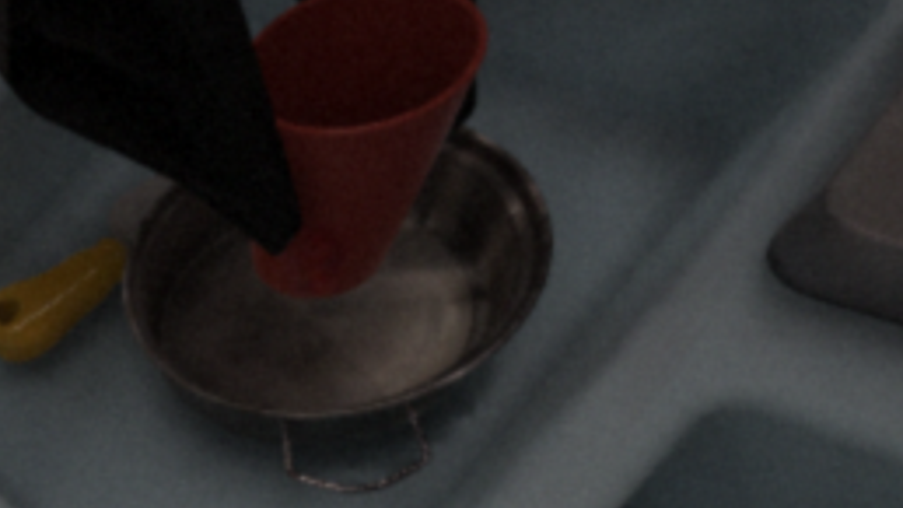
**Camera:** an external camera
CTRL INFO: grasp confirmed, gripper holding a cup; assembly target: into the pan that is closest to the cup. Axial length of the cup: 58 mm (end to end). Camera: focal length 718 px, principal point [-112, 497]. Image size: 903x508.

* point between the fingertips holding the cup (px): [377, 181]
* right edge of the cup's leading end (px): [385, 252]
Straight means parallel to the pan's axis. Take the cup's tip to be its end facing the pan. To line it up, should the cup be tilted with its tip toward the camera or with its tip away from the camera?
Tilt it 3° with its tip away from the camera.
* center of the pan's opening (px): [312, 254]
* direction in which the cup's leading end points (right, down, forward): [0.37, 0.40, 0.84]
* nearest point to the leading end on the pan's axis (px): [313, 247]
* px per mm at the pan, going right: 4.2
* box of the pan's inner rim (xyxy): [130, 115, 539, 411]
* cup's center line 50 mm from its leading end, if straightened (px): [341, 99]
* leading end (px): [316, 252]
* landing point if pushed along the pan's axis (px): [315, 259]
